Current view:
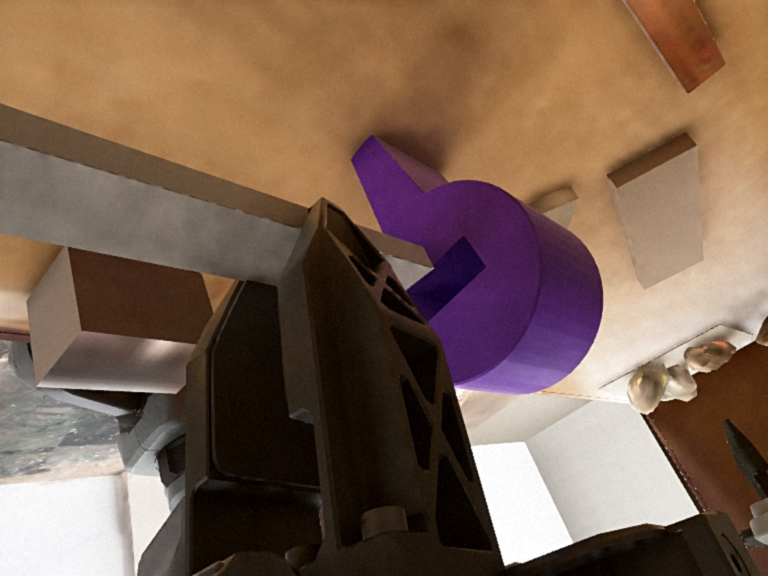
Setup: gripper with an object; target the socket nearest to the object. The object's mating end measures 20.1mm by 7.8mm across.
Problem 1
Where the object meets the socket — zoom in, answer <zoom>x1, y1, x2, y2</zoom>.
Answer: <zoom>130, 50, 520, 440</zoom>
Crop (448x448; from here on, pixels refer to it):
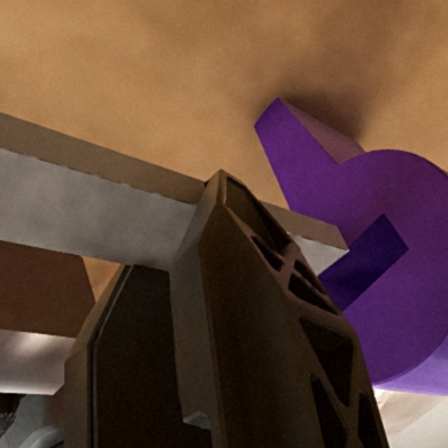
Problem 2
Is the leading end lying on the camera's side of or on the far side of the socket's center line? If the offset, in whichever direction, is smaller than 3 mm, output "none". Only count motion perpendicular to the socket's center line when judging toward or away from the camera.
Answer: Far side
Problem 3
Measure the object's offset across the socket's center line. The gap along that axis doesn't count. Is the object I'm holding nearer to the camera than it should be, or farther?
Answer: It's farther than it should be.
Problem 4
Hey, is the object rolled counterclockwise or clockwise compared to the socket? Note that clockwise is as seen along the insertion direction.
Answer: Clockwise
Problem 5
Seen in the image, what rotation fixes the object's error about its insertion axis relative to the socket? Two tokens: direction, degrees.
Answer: anticlockwise 6
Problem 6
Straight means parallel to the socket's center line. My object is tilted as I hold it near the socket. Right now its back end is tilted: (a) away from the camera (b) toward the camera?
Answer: b
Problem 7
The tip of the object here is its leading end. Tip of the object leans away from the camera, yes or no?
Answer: Yes
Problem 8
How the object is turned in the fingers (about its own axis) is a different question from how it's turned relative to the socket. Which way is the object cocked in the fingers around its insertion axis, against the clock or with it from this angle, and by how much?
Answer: Against the clock, 2°
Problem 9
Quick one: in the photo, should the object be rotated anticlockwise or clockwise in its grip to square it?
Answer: It should be rotated clockwise in its grip.
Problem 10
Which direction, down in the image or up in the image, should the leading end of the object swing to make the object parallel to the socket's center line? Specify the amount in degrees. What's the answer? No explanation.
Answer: Down, 1 degree
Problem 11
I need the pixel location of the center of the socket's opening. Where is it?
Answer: (360, 264)
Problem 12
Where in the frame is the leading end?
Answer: (313, 262)
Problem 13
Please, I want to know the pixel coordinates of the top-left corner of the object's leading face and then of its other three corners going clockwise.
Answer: (279, 272), (336, 225), (349, 251), (291, 297)
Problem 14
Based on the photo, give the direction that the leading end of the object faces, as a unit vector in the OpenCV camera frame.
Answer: [0.61, 0.15, 0.77]
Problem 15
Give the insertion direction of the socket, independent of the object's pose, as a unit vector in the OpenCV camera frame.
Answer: [0.66, 0.19, 0.73]
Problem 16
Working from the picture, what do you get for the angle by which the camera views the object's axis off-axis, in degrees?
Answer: 38 degrees
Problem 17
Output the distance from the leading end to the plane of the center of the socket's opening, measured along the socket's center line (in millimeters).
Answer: 11 mm
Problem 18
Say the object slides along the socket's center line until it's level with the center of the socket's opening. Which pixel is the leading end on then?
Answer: (339, 270)
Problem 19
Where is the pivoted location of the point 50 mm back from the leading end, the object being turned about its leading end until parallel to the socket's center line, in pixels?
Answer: (148, 209)
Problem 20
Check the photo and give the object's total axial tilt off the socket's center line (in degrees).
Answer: 4 degrees
